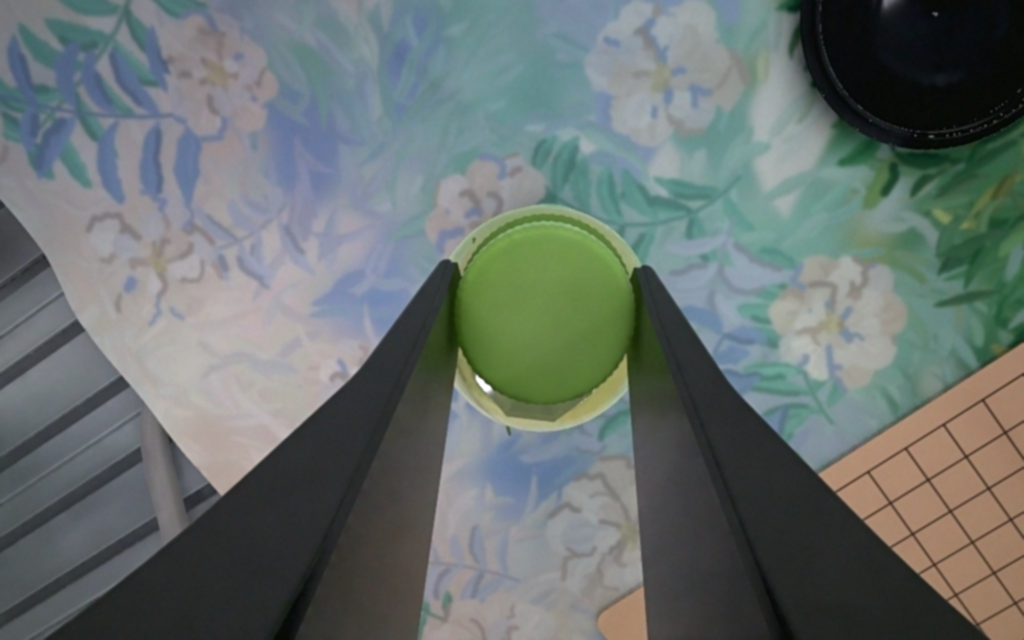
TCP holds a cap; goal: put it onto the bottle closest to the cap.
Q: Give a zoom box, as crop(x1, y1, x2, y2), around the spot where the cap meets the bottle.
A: crop(270, 0, 770, 500)
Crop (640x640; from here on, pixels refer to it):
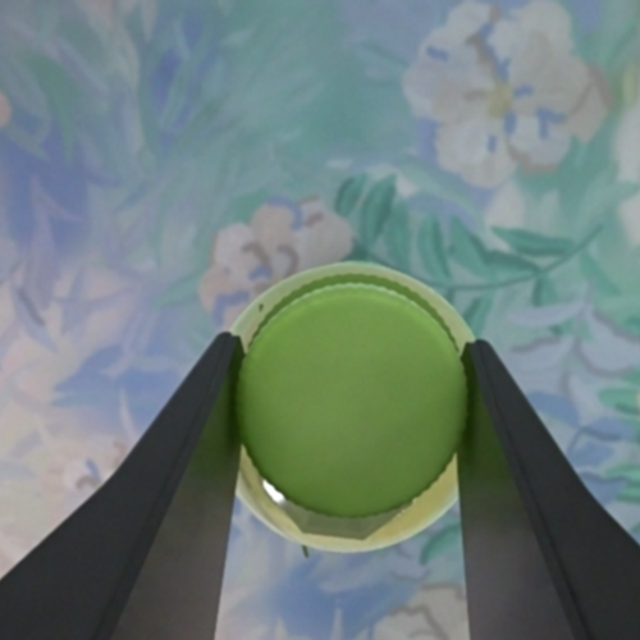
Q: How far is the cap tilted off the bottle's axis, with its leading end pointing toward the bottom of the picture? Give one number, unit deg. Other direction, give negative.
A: -1
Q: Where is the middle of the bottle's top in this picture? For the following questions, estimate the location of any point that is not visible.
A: (341, 465)
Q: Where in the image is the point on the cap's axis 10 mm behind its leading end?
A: (351, 397)
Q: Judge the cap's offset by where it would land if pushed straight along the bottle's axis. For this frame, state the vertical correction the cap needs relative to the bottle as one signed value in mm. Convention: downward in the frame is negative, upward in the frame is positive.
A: -15 mm
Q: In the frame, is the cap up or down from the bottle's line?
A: It's up from the line in the frame.
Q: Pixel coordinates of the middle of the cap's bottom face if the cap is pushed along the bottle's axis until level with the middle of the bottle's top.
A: (352, 376)
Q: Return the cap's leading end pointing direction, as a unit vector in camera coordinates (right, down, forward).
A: [0.05, -0.18, 0.98]
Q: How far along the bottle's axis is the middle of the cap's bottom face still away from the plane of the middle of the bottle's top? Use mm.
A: Hard to tell when looking along the axis: probably 0 to 14 mm. A look from the side would settle it.
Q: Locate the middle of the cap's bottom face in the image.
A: (351, 386)
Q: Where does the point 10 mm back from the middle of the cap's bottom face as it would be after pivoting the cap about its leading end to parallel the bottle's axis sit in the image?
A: (350, 396)
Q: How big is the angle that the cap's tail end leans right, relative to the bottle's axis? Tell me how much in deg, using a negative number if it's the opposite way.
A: 1
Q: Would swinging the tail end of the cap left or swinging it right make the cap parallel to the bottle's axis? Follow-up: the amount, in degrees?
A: left, 1°
